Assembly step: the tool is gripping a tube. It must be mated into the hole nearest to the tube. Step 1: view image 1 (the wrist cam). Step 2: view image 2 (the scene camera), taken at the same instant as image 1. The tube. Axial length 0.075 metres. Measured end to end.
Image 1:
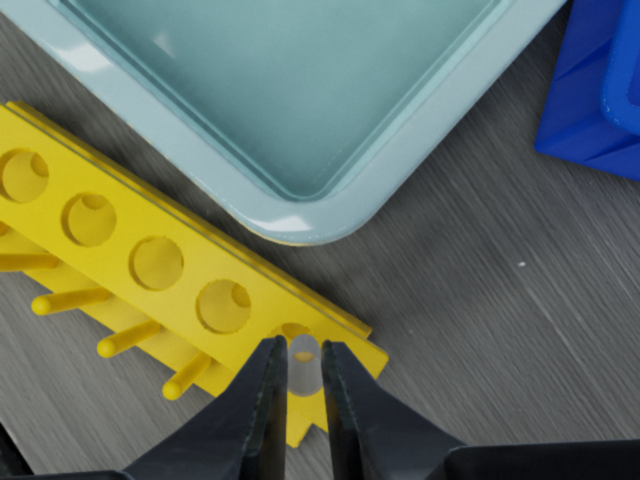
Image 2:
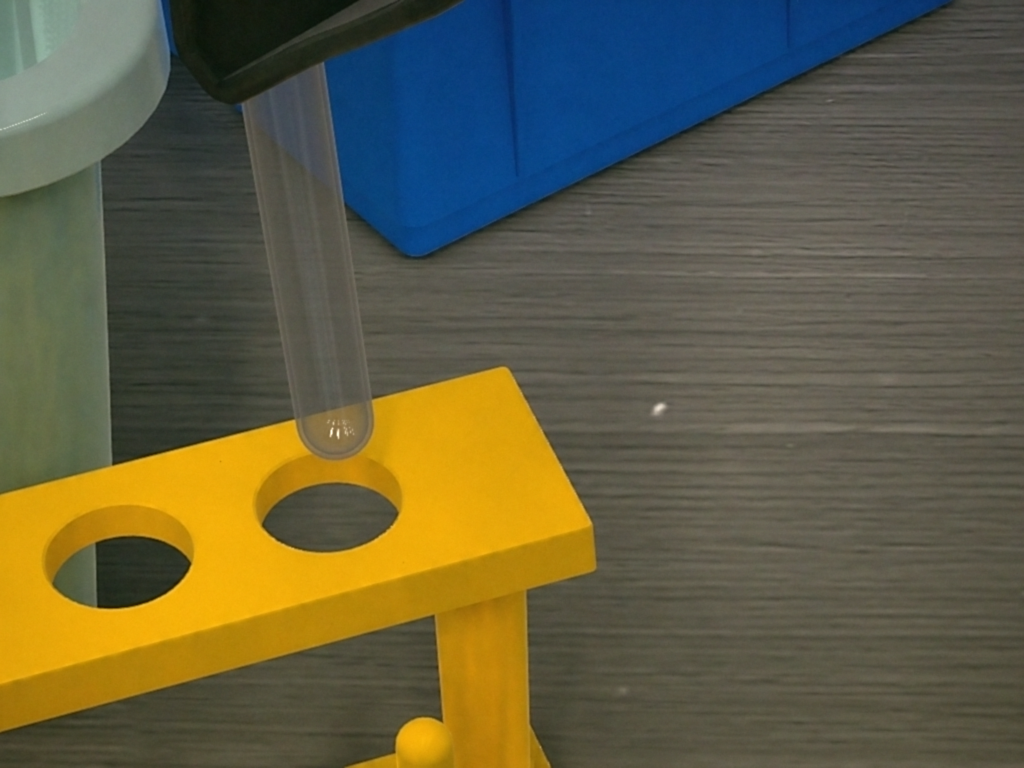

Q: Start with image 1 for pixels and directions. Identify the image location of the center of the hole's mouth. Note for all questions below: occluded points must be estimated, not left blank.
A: [291, 350]
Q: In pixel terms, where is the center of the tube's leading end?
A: [304, 347]
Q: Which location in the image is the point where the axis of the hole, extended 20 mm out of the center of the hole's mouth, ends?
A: [289, 360]
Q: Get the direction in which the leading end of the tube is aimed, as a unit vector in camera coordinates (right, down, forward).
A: [-0.03, 0.11, 0.99]
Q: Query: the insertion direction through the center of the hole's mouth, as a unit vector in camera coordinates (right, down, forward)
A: [-0.02, 0.03, 1.00]
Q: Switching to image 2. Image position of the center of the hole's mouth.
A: [328, 499]
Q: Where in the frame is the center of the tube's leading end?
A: [339, 451]
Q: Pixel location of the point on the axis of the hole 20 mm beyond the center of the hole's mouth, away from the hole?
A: [319, 398]
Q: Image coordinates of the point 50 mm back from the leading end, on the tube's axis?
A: [296, 174]
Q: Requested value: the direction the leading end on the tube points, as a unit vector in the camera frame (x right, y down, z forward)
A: [0.09, 0.78, 0.62]
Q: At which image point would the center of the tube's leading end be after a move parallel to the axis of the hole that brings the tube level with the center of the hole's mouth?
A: [341, 474]
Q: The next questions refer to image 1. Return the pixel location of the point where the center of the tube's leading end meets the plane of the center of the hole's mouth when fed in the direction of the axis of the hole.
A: [304, 346]
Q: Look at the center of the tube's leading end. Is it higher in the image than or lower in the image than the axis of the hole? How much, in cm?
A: higher, 0.18 cm
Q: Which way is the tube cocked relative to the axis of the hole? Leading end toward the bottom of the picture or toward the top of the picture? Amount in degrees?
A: down, 5°
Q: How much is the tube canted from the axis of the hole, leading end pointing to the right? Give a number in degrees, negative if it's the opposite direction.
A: 0
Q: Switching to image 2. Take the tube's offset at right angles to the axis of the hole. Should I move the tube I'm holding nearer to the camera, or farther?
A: I should move it nearer.
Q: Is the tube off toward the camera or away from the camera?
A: away from the camera
